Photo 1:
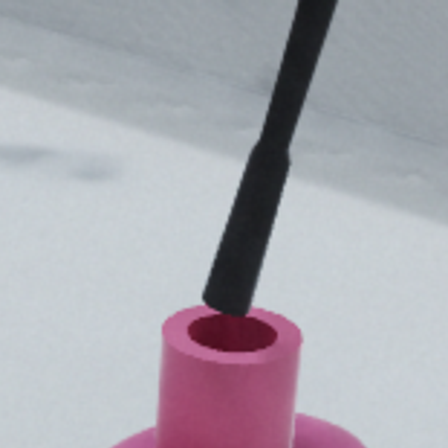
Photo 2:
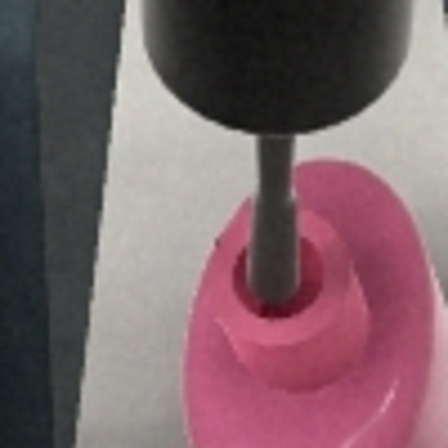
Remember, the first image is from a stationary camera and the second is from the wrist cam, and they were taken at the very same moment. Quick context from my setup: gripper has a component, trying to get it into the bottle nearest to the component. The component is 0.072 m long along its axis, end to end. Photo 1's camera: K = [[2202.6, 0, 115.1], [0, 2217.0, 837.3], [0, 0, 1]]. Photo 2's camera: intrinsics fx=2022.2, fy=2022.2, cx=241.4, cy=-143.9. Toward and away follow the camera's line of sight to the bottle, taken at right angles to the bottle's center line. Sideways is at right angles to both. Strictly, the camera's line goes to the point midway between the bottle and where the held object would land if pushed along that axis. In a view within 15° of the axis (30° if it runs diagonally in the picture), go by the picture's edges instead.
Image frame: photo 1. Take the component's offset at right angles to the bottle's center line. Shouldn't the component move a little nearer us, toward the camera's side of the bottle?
No
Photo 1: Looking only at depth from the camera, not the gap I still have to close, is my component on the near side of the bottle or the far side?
It's on the near side.
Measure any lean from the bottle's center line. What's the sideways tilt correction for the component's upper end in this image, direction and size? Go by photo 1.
Left, 12°
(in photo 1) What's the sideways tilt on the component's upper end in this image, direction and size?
Right, 12°
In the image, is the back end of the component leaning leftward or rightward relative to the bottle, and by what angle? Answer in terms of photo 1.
Rightward, 12°
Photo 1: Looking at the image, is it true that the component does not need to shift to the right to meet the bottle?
No
